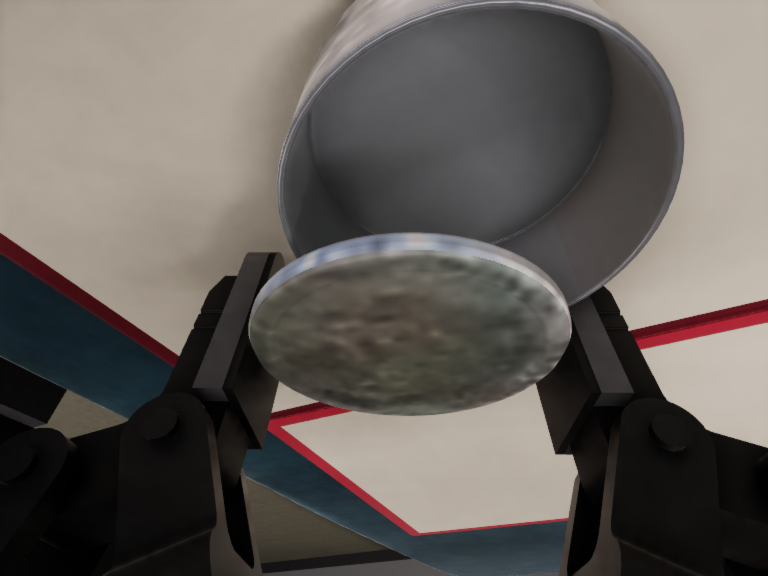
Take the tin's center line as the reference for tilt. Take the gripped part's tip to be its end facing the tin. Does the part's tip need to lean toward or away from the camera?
It needs to lean away from the camera.
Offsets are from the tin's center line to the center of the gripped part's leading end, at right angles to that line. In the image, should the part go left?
No
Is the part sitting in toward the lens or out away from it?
out
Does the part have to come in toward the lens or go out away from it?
in
